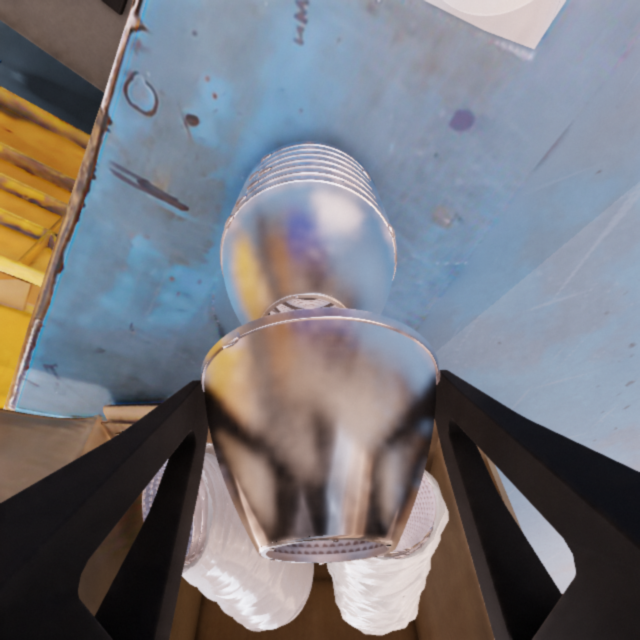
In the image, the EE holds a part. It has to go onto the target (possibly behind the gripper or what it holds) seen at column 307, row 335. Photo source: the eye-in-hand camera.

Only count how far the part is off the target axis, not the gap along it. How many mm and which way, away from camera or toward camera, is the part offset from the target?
10.7 mm away from the camera.

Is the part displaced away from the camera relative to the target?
Yes

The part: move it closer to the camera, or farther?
Closer

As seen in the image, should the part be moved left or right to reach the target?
Left

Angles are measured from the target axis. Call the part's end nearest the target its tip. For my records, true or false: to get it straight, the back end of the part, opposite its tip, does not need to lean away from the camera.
True

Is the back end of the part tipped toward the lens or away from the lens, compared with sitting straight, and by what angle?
Away from the lens, 12°

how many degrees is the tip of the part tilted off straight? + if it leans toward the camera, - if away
+12°

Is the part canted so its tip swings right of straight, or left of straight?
Left

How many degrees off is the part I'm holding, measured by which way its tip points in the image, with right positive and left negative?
-2°
